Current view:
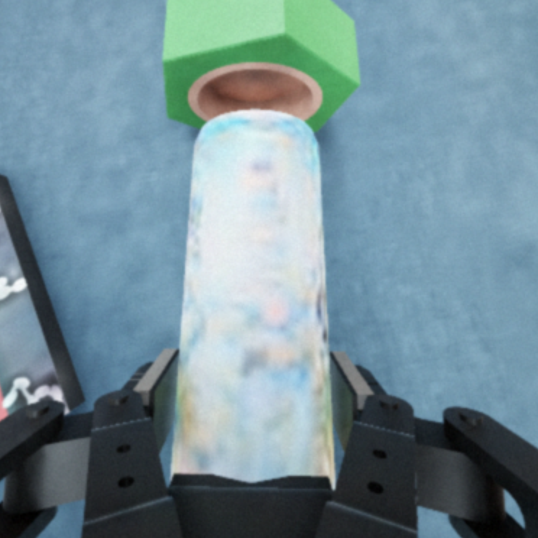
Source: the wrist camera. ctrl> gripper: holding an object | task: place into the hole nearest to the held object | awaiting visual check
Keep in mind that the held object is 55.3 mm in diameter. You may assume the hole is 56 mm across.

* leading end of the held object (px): (256, 137)
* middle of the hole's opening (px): (255, 103)
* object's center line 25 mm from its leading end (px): (255, 190)
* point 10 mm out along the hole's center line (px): (255, 122)
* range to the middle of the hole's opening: 16.9 cm
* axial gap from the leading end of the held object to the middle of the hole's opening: 20.6 mm
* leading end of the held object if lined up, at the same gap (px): (255, 142)
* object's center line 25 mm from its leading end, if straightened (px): (256, 190)
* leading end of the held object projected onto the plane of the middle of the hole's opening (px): (256, 97)

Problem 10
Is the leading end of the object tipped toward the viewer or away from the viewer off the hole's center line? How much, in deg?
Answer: away, 2°

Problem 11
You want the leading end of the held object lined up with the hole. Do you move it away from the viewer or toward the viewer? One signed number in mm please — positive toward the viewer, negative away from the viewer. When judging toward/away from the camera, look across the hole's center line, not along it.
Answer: -5.9

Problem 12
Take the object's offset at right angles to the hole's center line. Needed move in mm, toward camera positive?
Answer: -5.9 mm

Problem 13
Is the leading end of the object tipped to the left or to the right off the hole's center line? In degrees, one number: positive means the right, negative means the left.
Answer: 1
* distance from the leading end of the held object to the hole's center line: 6.0 mm
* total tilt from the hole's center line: 2°
